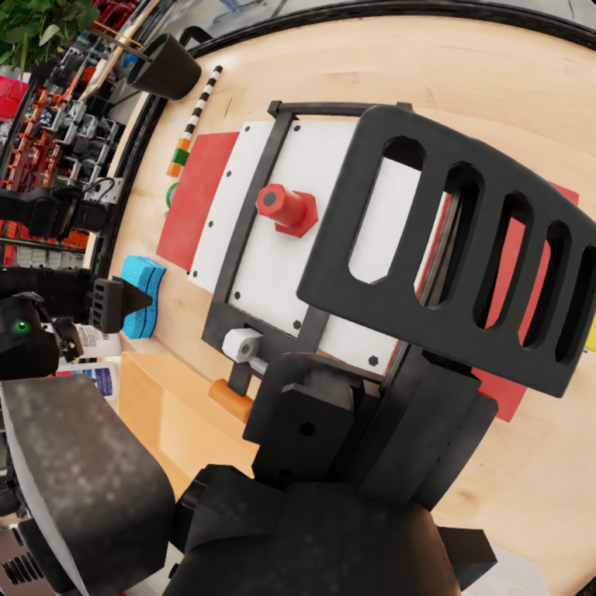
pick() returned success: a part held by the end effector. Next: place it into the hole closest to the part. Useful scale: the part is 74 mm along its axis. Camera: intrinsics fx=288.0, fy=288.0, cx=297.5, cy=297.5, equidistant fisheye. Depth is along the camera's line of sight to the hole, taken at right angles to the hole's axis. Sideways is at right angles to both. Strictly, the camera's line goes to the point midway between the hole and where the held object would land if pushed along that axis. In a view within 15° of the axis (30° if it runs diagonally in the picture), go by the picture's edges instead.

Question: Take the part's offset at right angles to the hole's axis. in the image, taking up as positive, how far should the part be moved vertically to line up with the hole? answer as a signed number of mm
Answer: +4 mm

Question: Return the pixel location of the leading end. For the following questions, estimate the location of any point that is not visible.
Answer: (249, 359)

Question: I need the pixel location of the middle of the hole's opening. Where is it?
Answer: (247, 350)

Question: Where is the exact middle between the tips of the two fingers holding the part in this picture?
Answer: (334, 403)

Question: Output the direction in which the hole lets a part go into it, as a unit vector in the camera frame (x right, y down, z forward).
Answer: [-0.81, -0.35, 0.48]

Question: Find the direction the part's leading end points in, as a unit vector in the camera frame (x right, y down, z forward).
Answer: [-0.80, -0.34, 0.49]

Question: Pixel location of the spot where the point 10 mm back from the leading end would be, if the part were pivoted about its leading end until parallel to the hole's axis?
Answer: (262, 367)

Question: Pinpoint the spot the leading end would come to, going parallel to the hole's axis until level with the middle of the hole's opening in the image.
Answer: (244, 356)

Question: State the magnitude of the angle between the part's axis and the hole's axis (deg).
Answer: 1.2
